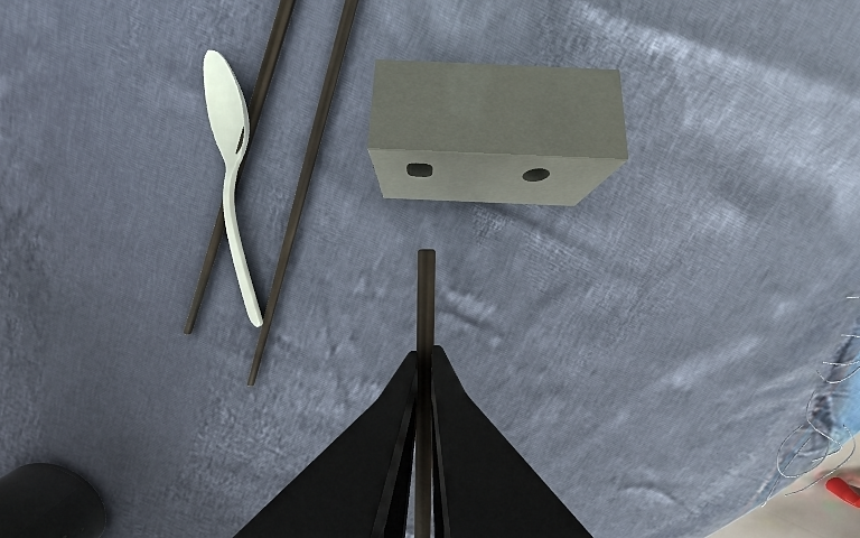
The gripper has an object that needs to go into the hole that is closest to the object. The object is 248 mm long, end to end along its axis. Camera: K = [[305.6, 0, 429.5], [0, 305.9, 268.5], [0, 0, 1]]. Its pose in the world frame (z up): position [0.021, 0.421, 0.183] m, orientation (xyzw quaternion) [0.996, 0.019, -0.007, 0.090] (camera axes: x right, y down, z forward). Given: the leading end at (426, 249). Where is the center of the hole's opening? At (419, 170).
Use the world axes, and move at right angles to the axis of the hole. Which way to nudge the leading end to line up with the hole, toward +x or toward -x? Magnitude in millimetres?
4 mm -x
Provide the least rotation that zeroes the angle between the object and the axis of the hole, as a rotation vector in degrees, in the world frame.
[-15, -1, -1]
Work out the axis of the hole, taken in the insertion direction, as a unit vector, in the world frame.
[0.00, 0.93, -0.38]
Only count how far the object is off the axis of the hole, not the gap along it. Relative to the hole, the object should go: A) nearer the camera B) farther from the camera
B
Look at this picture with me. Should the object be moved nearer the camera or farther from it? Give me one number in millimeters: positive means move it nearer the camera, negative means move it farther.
-3 mm
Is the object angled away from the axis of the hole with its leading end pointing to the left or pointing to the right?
left
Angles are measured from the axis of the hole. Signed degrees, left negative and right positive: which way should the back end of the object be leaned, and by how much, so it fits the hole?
-2.0°
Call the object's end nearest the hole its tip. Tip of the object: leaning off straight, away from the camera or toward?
Toward
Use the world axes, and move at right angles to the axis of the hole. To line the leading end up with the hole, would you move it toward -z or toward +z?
-z
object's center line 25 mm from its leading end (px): (425, 320)
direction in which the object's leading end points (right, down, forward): [0.02, -1.00, -0.06]
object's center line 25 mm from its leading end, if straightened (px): (423, 322)
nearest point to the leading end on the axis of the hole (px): (415, 250)
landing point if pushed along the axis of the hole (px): (430, 166)
